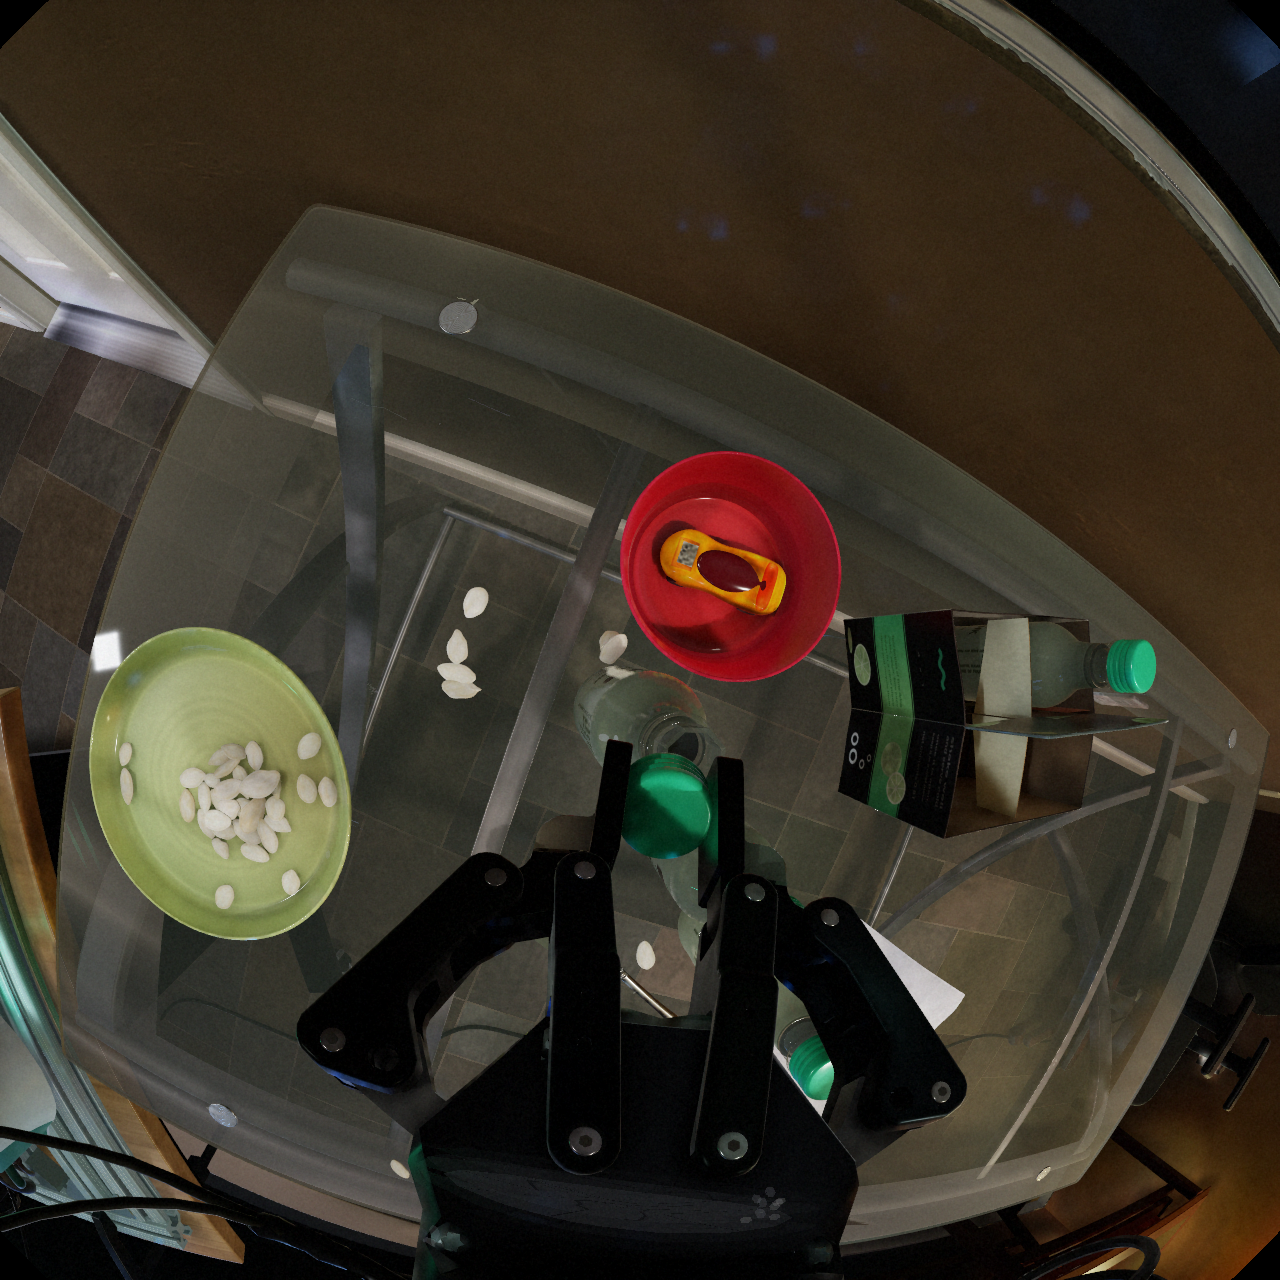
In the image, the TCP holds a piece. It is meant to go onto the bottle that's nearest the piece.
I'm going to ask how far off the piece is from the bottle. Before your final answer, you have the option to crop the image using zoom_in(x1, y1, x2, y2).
zoom_in(540, 640, 750, 850)
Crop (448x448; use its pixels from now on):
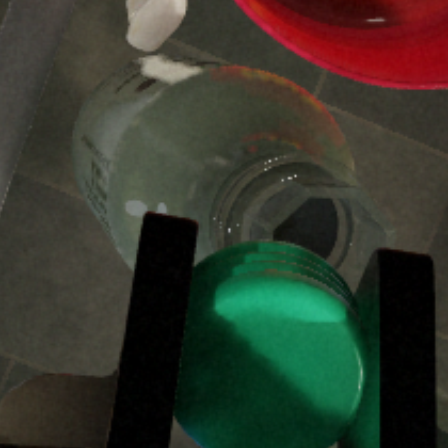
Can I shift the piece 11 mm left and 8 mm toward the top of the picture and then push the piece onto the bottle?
Not yet. That move goes the wrong way. Swing the piece's tail end 9° right and 9° toward the top of the picture, pivoting on its leading end. Shift the piece 11 mm right and 8 mm toward the top of the picture. Then push it straight on.
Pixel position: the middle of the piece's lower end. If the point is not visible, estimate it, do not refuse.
[261, 328]
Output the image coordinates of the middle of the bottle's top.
[329, 255]
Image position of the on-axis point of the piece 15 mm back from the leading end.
[268, 374]
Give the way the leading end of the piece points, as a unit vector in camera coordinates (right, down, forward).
[-0.02, -0.13, 0.99]
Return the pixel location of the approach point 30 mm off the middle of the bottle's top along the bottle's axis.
[398, 299]
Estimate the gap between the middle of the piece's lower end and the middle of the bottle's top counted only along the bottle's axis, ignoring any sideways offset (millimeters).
6 mm
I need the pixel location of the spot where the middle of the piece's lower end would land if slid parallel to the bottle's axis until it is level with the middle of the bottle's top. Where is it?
[251, 318]
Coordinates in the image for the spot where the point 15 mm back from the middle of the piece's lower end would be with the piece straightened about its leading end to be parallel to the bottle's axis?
[288, 356]
